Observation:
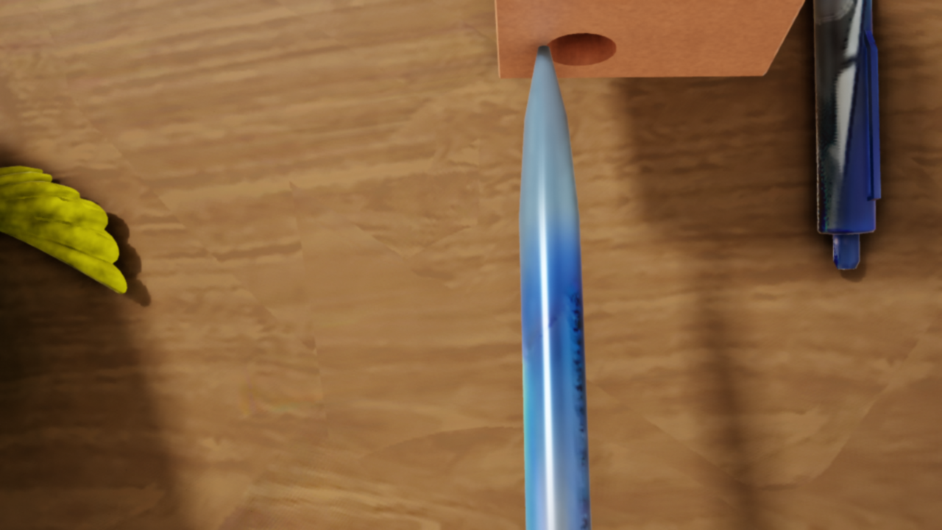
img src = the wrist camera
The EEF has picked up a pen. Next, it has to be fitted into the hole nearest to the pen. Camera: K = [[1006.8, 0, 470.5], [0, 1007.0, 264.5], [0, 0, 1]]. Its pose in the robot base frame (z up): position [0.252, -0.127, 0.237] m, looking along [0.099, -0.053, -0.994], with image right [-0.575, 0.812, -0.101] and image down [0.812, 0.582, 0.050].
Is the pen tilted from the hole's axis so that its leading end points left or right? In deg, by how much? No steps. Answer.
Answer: Left, 1°
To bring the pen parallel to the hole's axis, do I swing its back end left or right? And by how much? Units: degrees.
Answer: Left, 1°
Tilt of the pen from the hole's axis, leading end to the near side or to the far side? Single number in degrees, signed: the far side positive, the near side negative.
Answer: 1
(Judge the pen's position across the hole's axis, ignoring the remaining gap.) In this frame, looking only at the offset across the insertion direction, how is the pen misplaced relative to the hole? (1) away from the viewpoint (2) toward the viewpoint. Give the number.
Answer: 2
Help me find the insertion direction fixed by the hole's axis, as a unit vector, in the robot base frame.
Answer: [-0.77, -0.57, -0.30]
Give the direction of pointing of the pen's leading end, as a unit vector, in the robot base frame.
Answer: [-0.75, -0.58, -0.31]
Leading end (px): (543, 48)
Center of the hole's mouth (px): (580, 50)
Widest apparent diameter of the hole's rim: 72 px
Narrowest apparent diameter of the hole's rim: 33 px
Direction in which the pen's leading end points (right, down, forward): [-0.01, -0.97, 0.26]
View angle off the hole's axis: 64°
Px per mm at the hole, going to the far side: 2.7
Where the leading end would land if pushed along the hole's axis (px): (543, 45)
